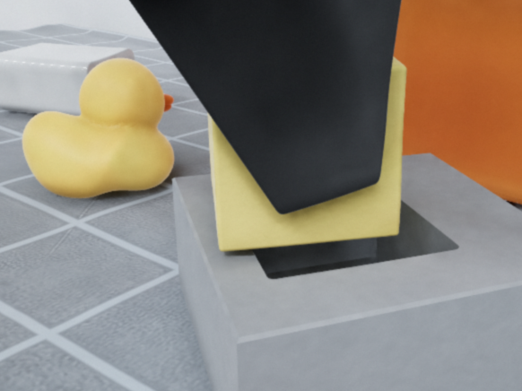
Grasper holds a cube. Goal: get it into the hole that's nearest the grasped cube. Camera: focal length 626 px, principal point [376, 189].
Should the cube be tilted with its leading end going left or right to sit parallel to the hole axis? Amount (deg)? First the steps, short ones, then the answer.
Leading end at [298, 207]
10 mm back along its center line: [298, 165]
If it were straight, that would be at [298, 164]
The difference has a component of 0.5 px left
At about 4.77 px/mm, that's 0.5 / 4.77 = 0.1 mm
Its upper end leans asin(0.1 / 10) = 1° that way, so its leading end points right
Final answer: left, 1 degree

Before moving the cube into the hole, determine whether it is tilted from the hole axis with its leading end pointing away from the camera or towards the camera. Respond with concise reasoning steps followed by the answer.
If it were straight, the cube would be seen about 67° from end-on
It's seen about 64° from end-on
Its upper end leans 67 - 64 = 3° towards the camera, so its leading end points away from the camera
Final answer: away

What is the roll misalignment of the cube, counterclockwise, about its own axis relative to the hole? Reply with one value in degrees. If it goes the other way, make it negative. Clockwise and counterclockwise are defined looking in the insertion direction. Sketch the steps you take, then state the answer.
Across its leading end, its midline runs from [215, 214] to [376, 201]
Matched to the hole, that would run from [216, 219] to [372, 197]
So it's rolled about 8° clockwise
Final answer: -8

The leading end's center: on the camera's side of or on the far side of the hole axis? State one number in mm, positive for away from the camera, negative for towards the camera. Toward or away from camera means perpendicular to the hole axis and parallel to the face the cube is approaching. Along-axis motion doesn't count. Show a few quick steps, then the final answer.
Leading end at [298, 207], hole at [335, 222]
Gap along the axis ≈ 2.5 mm
Pushed straight in, it lands at [298, 218]
Its miss has a component of 3.7 px away from the camera
Scale that way ≈ 1.91 px/mm
Offset = 3.7 / 1.91 = 1.9 mm
Final answer: 1.9

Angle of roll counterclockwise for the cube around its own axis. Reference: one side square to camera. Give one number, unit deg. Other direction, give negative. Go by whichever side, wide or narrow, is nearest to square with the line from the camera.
9
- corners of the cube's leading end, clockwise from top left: [211, 182], [357, 173], [399, 236], [219, 254]
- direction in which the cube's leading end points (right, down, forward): [-0.04, 0.91, 0.40]
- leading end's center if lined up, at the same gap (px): [335, 211]
